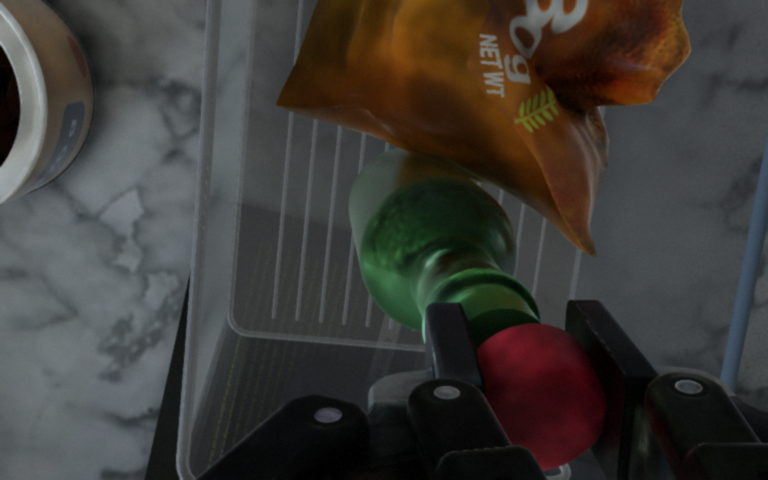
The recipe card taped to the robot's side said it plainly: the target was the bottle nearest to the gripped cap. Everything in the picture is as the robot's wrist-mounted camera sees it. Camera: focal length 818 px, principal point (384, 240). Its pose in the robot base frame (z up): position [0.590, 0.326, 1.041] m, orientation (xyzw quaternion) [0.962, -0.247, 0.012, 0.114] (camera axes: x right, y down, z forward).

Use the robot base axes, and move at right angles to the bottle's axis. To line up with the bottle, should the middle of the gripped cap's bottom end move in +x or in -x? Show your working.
Move right ≈ -3.7 mm, along [0.88, -0.47, 0.00]
Move down in the image ≈ -1.5 mm, along [-0.47, -0.88, 0.00]
x: -3.7 × 0.88 + -1.5 × -0.47 = -2.6 mm
So: -x

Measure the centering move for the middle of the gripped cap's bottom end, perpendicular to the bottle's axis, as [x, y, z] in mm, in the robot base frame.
[-2.6, 3.1, 0.0]

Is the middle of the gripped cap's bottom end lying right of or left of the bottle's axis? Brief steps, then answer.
Leading end at (525, 376), bottle at (501, 360)
Gap along the axis ≈ 4.7 mm
Pushed straight on, it lands at (520, 367)
Its miss has a component of 18.7 px right
Scale that way ≈ 5.02 px/mm
Offset = 18.7 / 5.02 = 3.7 mm
So: right

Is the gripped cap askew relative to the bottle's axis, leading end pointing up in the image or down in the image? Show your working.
Leading end at (525, 376)
10 mm back along its center line: (537, 408)
If it were straight, that would be at (539, 397)
The difference has a component of 12.5 px down in the image
At about 5.21 px/mm, that's 12.5 / 5.21 = 2.4 mm
Its back end leans asin(2.4 / 10) = 14° that way, so its leading end points up in the image
So: up

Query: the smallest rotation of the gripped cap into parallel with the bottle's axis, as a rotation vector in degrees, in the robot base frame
[-12, 8, 0]

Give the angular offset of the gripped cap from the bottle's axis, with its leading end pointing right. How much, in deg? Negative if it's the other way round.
1

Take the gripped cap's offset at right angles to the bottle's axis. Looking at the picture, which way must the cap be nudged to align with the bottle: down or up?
Up

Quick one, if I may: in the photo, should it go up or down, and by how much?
Up, 1.5 mm

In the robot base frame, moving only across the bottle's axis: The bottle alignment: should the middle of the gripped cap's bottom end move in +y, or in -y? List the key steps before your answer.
Move right ≈ -3.7 mm, along [0.88, -0.47, 0.00]
Move down in the image ≈ -1.5 mm, along [-0.47, -0.88, 0.00]
y: -3.7 × -0.47 + -1.5 × -0.88 = 3.1 mm
So: +y
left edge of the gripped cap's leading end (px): (463, 377)
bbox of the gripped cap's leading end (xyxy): [463, 322, 588, 425]
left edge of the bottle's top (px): (447, 361)
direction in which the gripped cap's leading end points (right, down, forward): [-0.06, -0.44, 0.89]
